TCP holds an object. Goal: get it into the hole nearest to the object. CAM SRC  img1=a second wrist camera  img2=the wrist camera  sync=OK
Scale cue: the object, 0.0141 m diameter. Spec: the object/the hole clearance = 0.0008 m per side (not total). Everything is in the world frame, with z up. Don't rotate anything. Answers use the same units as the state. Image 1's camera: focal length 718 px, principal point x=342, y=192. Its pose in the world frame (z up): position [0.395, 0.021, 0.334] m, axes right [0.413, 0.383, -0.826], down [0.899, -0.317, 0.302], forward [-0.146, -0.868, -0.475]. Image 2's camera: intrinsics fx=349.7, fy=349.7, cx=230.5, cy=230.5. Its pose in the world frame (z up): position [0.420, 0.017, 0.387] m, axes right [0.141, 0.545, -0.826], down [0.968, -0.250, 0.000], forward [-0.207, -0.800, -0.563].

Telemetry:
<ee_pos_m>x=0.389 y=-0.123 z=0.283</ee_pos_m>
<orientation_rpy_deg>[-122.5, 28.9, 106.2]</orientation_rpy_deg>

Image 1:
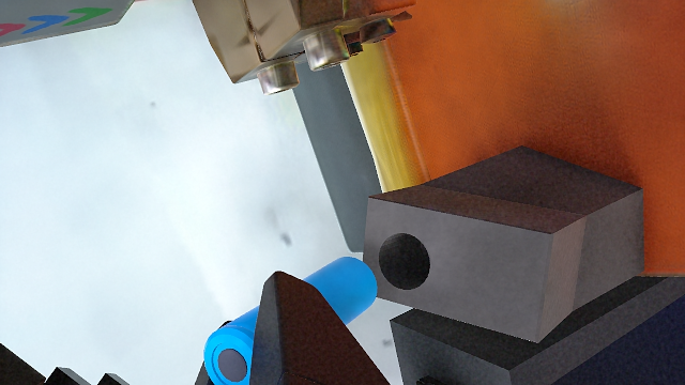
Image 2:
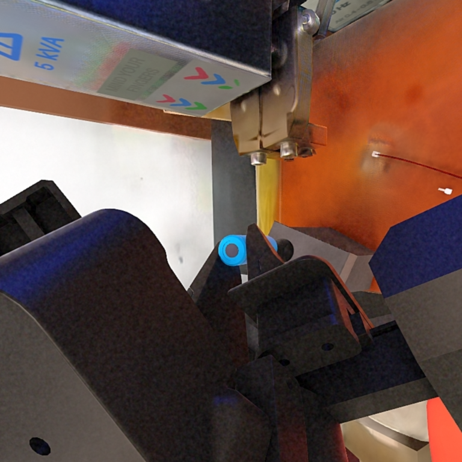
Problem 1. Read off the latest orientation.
[-122.5, 28.9, 106.2]

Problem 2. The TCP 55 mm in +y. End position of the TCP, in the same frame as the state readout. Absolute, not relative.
x=0.389 y=-0.068 z=0.283
